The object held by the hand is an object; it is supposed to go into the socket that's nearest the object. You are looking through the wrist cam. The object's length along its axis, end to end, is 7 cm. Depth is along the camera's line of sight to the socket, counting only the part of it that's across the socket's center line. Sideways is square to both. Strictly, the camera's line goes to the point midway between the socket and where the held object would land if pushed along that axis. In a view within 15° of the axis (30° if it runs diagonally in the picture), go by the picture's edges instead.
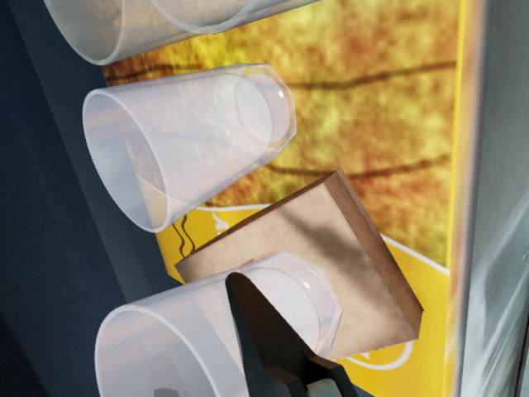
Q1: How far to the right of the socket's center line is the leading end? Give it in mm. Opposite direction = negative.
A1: 4.3

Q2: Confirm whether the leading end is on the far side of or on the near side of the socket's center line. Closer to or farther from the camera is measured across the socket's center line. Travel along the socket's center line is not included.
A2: Near side

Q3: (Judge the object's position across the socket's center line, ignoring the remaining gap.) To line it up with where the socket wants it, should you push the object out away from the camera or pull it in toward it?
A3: Push out

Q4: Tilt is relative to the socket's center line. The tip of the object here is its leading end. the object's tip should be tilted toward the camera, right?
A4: yes

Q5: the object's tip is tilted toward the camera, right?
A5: no
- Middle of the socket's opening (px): (282,301)
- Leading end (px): (294,302)
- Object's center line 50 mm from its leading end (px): (206,365)
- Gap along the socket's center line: 5.7 mm
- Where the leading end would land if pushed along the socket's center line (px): (299,295)
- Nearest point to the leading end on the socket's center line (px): (276,308)
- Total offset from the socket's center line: 9.2 mm
